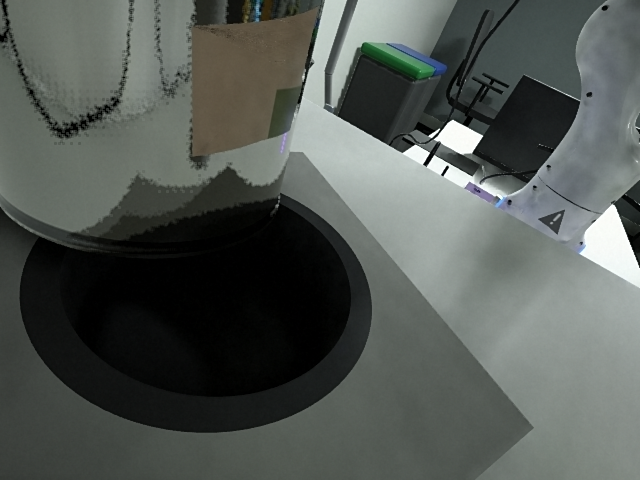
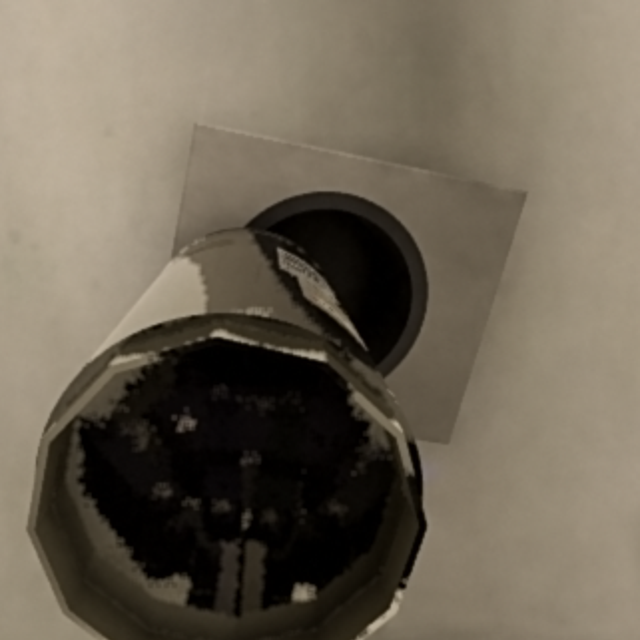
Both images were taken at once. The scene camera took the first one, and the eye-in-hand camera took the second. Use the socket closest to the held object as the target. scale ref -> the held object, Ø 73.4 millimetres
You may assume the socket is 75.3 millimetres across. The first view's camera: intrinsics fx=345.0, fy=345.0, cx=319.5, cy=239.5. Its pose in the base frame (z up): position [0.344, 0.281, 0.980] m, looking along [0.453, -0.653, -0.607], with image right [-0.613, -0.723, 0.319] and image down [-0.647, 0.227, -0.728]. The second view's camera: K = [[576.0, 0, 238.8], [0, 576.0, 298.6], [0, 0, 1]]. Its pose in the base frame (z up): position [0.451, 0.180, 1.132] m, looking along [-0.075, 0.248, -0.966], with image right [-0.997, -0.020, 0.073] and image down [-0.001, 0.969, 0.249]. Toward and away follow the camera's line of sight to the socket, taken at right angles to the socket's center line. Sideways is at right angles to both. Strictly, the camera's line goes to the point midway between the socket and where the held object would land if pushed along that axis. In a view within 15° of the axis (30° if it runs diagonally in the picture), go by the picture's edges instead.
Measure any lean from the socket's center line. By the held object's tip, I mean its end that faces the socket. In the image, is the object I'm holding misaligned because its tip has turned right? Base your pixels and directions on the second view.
Yes
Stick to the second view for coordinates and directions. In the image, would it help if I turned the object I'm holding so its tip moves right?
No
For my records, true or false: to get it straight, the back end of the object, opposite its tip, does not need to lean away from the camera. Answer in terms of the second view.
False
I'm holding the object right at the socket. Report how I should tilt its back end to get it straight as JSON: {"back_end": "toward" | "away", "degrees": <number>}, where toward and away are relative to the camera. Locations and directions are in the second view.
{"back_end": "away", "degrees": 3}
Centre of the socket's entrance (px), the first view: (226, 262)
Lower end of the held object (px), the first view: (158, 179)
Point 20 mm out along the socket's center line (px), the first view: (238, 206)
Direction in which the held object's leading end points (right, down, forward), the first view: [-0.26, 0.79, 0.55]
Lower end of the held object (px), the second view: (242, 320)
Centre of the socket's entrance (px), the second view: (321, 301)
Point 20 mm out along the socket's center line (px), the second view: (333, 315)
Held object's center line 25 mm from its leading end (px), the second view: (240, 340)
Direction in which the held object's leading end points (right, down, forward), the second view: [0.03, -0.24, 0.97]
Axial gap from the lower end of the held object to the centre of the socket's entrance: 7 mm
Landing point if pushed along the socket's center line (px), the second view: (241, 316)
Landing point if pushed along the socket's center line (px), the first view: (157, 197)
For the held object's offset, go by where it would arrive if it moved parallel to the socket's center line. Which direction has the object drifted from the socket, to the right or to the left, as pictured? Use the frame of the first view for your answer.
It has drifted to the left.
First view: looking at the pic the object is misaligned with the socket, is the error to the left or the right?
to the left
